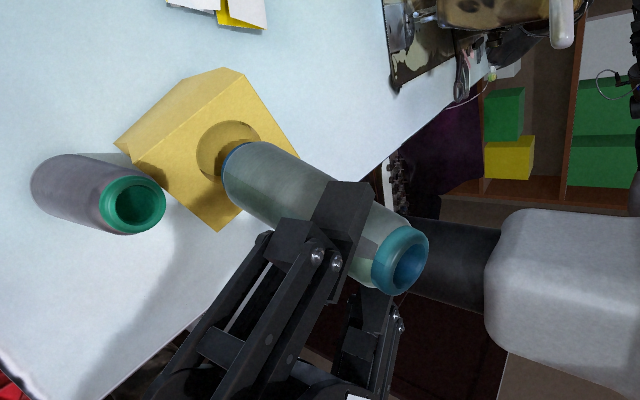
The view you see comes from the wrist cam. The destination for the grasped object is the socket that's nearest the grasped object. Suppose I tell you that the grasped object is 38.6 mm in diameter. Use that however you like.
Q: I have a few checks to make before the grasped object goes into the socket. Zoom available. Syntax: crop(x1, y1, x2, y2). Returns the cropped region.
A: crop(150, 50, 500, 400)
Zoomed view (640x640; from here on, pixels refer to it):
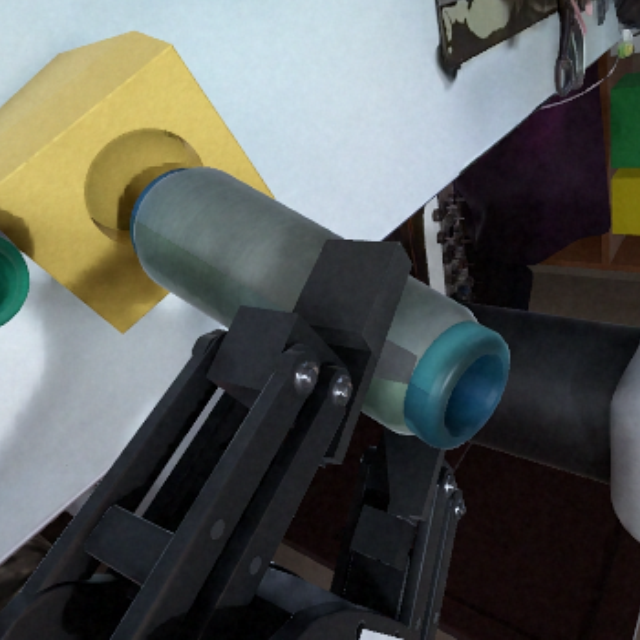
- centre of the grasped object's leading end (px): (184,223)
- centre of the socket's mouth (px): (148,190)
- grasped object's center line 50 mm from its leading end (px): (279,279)
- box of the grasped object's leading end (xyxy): [129, 167, 232, 275]
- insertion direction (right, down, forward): [-0.54, -0.43, 0.73]
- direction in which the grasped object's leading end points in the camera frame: [-0.62, -0.34, 0.70]
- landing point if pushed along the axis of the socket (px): (156,197)
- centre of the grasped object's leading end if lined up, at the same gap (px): (175,216)
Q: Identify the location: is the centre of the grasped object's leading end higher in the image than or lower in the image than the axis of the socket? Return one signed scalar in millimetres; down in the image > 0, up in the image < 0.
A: 3
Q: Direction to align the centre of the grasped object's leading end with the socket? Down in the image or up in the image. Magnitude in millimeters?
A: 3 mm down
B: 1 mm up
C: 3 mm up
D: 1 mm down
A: C
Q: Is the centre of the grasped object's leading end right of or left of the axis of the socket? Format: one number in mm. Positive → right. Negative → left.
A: 2
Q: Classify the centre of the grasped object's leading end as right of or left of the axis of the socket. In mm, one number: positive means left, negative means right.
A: -2
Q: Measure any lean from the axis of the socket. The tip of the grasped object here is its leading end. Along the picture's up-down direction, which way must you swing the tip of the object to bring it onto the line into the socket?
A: Upward
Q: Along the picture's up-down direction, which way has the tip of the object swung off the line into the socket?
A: Downward
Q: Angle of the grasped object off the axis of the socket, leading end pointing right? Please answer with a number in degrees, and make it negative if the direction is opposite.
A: -6
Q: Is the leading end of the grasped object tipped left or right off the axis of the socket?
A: left
